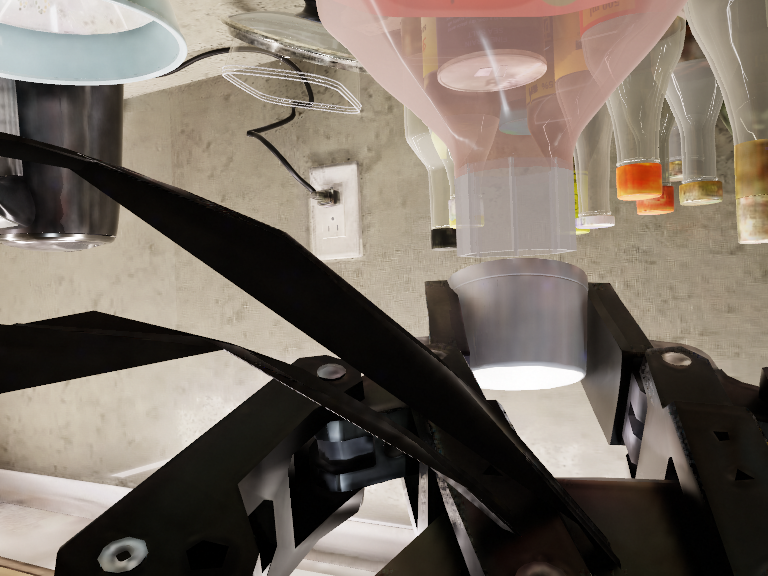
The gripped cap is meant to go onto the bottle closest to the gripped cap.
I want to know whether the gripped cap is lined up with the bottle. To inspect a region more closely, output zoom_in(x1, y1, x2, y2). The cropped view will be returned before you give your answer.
zoom_in(390, 170, 590, 370)
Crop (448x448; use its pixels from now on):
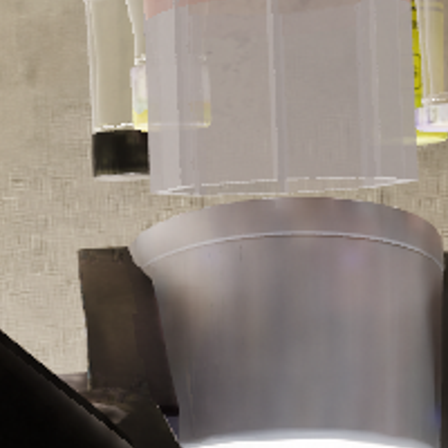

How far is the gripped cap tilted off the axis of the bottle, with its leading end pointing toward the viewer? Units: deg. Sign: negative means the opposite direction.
-18

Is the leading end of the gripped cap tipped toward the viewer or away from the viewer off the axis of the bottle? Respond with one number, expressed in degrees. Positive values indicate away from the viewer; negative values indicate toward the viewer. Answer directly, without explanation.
18

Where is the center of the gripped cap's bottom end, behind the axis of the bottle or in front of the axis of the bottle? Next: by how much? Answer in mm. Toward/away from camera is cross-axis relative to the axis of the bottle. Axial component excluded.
Hard to tell from this view: somewhere between 0.0 mm and 18.0 mm behind. A closer look or another angle would help.
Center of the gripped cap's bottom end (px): (281, 250)
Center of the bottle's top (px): (281, 186)
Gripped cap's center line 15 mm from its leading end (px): (287, 388)
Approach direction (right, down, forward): [-0.04, -1.00, 0.01]
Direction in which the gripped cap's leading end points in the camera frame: [0.02, -0.95, 0.32]
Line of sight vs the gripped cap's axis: 71°
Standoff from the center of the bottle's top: 6.6 mm
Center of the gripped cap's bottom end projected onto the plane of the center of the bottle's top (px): (279, 188)
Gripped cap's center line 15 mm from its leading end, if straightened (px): (287, 391)
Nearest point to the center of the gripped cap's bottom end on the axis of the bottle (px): (283, 250)
